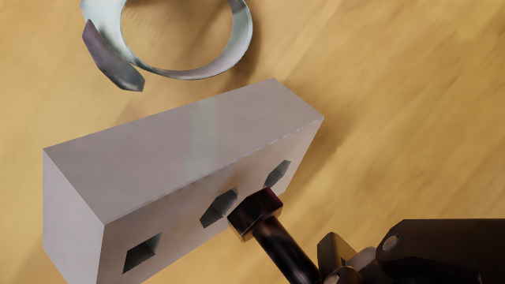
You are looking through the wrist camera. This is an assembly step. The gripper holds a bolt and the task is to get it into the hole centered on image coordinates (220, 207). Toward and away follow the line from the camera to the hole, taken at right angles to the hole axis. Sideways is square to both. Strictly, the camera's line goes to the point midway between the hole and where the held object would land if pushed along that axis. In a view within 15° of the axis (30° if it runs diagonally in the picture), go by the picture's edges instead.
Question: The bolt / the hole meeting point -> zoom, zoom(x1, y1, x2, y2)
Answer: zoom(110, 54, 340, 284)
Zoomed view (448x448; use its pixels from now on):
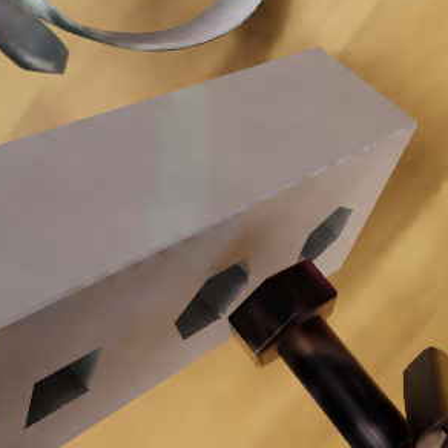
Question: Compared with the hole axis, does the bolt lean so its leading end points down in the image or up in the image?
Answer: up
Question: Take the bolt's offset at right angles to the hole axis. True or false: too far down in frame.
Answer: False
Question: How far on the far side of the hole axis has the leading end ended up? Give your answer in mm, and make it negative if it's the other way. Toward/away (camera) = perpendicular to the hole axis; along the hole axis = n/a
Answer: -10.8
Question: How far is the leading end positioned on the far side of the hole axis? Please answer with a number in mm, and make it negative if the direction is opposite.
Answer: -10.8
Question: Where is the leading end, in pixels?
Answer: [266, 292]
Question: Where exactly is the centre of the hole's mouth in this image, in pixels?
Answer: [214, 299]
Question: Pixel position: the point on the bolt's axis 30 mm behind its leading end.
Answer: [364, 415]
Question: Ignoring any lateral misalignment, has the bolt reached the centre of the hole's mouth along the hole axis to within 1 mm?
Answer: no
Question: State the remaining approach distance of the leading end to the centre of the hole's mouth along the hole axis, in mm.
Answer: 10.6 mm
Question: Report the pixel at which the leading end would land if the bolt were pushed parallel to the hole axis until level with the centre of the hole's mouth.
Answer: [230, 257]
